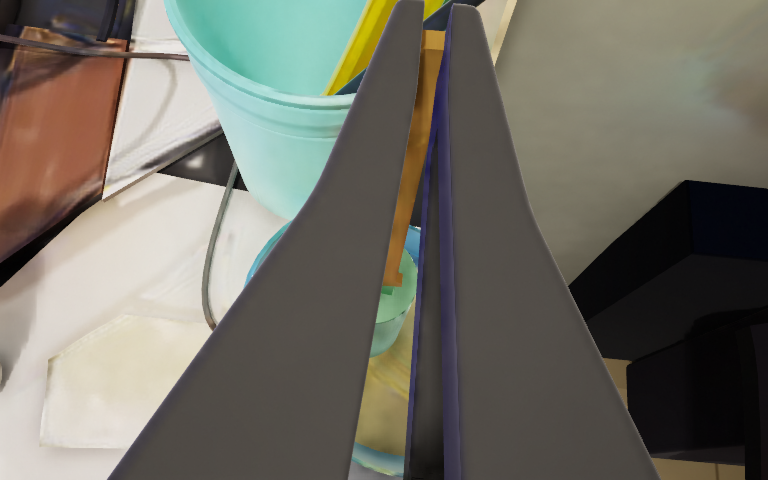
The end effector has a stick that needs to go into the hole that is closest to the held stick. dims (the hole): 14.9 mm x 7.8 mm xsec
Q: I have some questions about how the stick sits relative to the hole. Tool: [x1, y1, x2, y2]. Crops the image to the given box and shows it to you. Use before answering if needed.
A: [310, 210, 460, 360]
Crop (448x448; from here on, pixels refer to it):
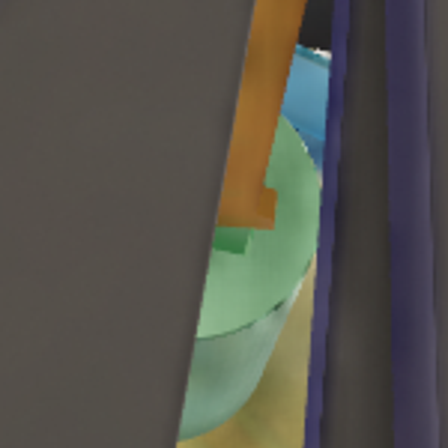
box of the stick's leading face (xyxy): [171, 192, 276, 230]
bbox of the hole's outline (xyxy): [101, 149, 265, 257]
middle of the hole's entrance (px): (184, 203)
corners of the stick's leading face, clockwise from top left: (173, 192), (276, 200), (274, 230), (171, 222)
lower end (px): (223, 211)

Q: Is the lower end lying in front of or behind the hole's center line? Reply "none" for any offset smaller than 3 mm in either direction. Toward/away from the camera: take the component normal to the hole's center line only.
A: none

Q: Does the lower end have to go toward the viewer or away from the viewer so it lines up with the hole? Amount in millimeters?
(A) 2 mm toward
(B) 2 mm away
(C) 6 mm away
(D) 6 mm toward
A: B
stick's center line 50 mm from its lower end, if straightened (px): (274, 20)

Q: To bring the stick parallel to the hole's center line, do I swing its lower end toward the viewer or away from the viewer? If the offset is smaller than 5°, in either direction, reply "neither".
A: neither

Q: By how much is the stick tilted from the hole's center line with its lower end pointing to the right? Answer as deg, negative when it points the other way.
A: 1

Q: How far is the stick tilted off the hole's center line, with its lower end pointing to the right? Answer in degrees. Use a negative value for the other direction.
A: 1
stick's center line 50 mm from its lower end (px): (257, 17)

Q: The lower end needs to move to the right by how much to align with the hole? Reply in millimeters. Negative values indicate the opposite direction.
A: -4

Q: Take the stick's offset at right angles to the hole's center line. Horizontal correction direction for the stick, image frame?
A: left
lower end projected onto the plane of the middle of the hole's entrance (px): (219, 228)

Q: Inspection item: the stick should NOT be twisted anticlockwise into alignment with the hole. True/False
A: True

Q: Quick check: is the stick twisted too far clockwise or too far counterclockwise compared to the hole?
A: counterclockwise
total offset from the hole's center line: 4 mm
